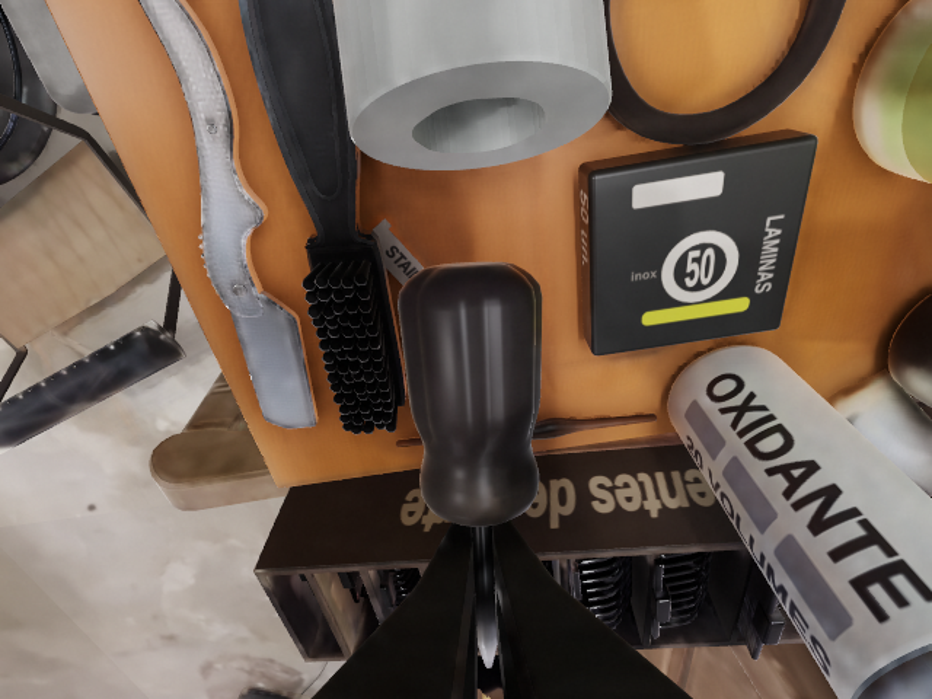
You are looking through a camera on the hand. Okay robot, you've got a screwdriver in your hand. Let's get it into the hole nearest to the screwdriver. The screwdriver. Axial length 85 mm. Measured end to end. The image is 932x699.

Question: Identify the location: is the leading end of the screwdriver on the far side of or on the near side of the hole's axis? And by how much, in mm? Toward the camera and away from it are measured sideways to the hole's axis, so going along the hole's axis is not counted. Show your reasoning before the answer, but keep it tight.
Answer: Leading end at (468, 264), hole at (479, 129)
Gap along the axis ≈ 26.9 mm
Pushed straight in, it lands at (450, 107)
Its miss has a component of 25.1 px to the near side
Scale that way ≈ 2.24 px/mm
Offset = 25.1 / 2.24 = 11.2 mm
Final answer: near side, 11.2 mm
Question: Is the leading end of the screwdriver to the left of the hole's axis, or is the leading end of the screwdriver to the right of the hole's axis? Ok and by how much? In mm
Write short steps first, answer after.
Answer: Leading end at (468, 264), hole at (479, 129)
Gap along the axis ≈ 26.9 mm
Pushed straight in, it lands at (450, 107)
Its miss has a component of 26.6 px left
Scale that way ≈ 5.46 px/mm
Offset = 26.6 / 5.46 = 4.9 mm
Final answer: left, 4.9 mm
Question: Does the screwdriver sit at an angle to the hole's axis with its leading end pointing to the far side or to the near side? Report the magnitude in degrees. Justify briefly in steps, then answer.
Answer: If it were straight, the screwdriver would be seen about 83° from end-on
It's seen about 93° from end-on
Its back end leans 93 - 83 = 10° to the far side, so its leading end points to the near side
Final answer: near side, 10°
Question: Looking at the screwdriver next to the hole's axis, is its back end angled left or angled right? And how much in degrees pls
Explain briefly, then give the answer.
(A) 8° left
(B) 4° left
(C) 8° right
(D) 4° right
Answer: Leading end at (468, 264)
50 mm back along its center line: (481, 520)
If it were straight, that would be at (499, 541)
The difference has a component of 18.0 px left
At about 5.29 px/mm, that's 18.0 / 5.29 = 3.4 mm
Its back end leans asin(3.4 / 50) = 4° that way, so its leading end points right
Final answer: B
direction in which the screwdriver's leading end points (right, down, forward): [-0.05, -0.97, -0.22]
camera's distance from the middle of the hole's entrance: 10.5 cm
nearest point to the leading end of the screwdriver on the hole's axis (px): (495, 267)
